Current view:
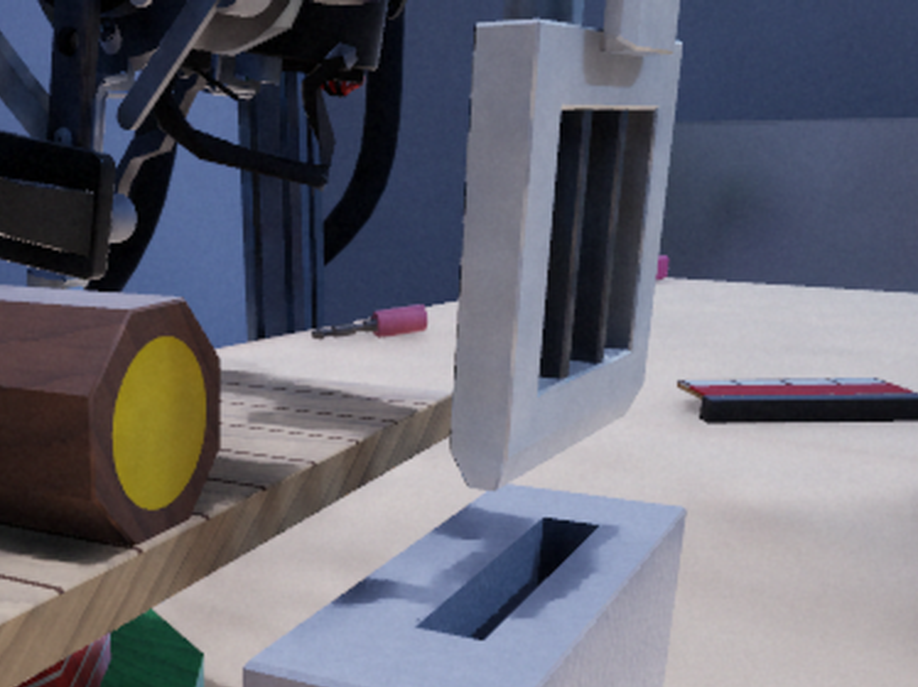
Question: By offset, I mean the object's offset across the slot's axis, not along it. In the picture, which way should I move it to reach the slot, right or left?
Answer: left
